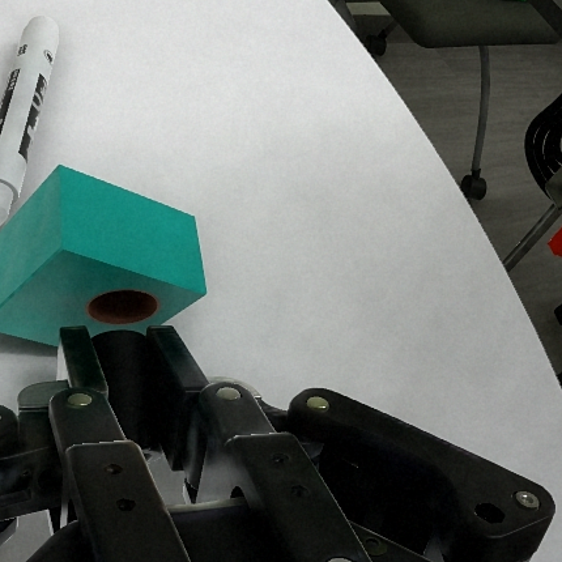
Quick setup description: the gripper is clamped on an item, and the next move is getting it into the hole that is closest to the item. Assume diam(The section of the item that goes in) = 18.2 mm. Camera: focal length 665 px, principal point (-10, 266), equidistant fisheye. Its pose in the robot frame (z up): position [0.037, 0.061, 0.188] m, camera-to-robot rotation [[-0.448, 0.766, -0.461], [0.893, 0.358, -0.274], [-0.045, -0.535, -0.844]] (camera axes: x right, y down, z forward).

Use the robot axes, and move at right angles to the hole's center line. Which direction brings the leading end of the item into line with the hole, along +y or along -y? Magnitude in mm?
+y, 1.4 mm
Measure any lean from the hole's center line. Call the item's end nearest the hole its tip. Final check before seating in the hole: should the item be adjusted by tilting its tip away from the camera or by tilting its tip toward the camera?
It should be adjusted by tilting its tip 2° away from the camera.
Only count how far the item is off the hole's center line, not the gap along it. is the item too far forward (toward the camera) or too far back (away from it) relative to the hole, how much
too far back, 4.4 mm
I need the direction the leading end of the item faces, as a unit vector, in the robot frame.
[-0.89, -0.46, 0.03]
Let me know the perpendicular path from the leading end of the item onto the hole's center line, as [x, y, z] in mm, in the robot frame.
[-0.6, 1.4, 4.7]
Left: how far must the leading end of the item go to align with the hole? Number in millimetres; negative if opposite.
-2.3
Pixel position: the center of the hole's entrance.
(122, 307)
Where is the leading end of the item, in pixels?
(116, 341)
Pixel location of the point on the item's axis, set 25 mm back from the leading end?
(124, 431)
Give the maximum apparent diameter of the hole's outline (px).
70 px
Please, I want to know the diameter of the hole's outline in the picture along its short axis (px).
33 px
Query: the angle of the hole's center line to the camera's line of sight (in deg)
62°
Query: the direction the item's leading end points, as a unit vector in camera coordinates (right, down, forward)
[-0.01, -0.86, 0.51]
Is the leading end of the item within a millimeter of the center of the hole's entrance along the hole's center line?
No
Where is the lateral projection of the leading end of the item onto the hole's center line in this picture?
(124, 334)
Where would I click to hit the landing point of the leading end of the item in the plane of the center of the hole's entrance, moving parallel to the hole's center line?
(114, 316)
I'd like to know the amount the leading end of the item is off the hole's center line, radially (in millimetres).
5.0 mm
